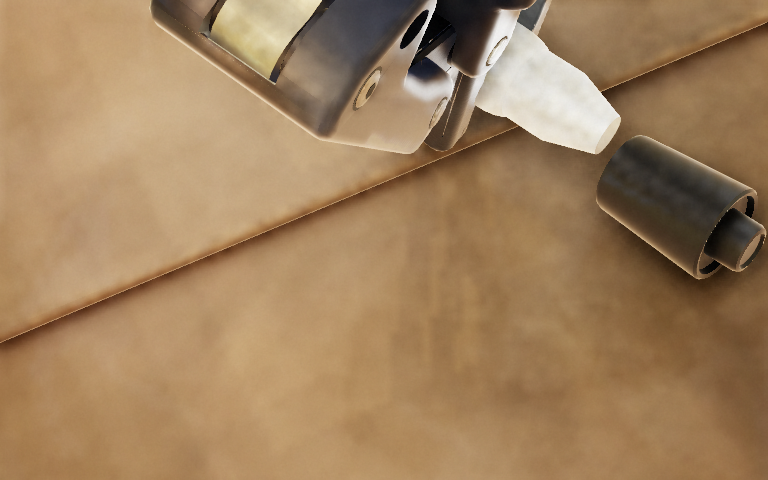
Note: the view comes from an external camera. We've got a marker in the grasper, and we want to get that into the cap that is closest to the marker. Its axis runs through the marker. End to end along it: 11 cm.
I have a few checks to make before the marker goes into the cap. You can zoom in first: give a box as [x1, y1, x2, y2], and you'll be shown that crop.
[430, 70, 680, 320]
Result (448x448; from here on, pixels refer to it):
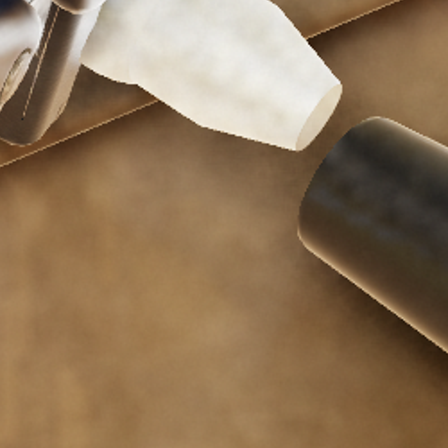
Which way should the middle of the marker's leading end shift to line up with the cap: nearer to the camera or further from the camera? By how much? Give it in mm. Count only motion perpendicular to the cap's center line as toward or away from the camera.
Further, 2.9 mm
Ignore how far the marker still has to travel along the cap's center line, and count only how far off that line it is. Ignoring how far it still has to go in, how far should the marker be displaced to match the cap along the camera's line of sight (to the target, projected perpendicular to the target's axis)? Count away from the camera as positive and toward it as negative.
+2.9 mm
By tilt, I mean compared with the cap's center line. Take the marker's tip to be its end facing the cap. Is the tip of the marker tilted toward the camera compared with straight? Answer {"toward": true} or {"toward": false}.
{"toward": false}
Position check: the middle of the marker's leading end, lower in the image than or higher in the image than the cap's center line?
Higher
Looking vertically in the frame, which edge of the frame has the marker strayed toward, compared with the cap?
The top edge
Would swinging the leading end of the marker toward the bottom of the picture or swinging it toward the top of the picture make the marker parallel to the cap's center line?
Up
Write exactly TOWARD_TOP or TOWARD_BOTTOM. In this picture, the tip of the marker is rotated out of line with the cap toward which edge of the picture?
TOWARD_BOTTOM
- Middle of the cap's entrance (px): (345, 182)
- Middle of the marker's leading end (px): (318, 117)
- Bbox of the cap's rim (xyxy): [299, 119, 390, 244]
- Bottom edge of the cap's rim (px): (306, 244)
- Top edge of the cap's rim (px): (385, 120)
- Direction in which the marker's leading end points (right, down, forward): [0.77, 0.55, -0.32]
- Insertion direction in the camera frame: [0.70, 0.51, -0.49]
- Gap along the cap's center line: 5.1 mm
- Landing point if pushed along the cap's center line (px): (358, 141)
